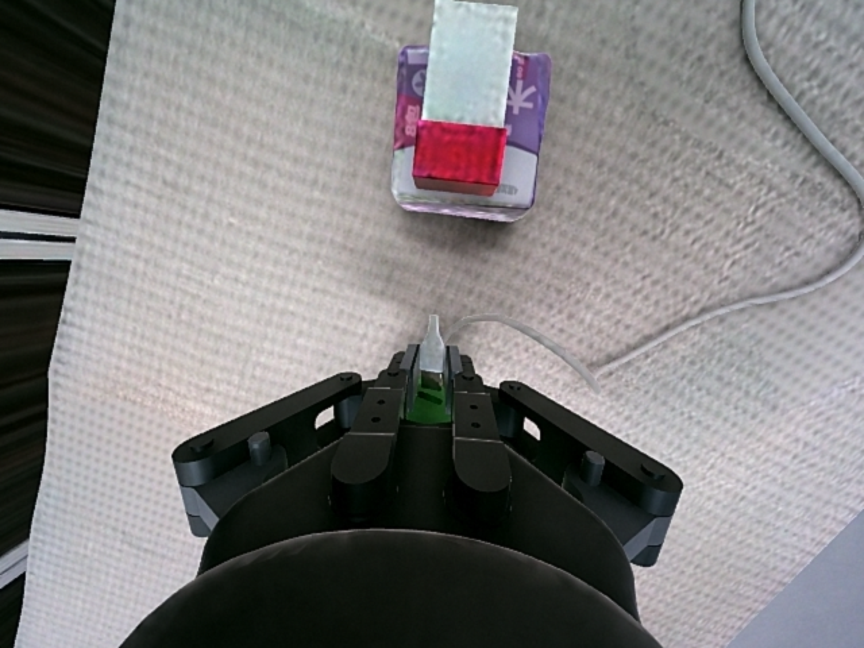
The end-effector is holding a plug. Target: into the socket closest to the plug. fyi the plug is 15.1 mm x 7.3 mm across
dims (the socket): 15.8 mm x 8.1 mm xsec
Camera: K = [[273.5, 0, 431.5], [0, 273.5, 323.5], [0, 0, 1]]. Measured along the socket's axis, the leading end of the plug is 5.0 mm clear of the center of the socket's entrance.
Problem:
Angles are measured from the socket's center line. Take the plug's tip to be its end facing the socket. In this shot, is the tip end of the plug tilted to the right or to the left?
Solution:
It's tilted to the right.
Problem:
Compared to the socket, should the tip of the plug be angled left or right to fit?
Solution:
Left.
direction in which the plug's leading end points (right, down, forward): [-0.03, 0.98, 0.20]
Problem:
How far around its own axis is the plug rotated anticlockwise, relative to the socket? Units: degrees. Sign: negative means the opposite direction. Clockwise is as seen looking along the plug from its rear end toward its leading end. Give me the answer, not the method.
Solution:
-4.8
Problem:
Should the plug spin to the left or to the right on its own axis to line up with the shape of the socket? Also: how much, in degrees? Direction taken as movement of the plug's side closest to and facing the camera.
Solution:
4.8 degrees right
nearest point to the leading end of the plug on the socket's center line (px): (431, 390)
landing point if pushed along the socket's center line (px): (429, 396)
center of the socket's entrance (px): (429, 397)
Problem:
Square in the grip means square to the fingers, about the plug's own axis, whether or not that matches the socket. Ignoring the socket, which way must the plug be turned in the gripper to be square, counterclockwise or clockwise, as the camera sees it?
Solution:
It must be turned counterclockwise in the gripper.
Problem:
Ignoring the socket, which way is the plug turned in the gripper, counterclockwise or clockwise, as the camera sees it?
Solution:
It's turned clockwise in the gripper.
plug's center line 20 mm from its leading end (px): (432, 356)
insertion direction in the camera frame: [-0.27, 0.94, 0.22]
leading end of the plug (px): (431, 388)
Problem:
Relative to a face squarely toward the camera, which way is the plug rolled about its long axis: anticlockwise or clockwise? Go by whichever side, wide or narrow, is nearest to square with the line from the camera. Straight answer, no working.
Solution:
clockwise
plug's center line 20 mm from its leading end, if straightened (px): (440, 357)
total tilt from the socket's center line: 13.8 degrees
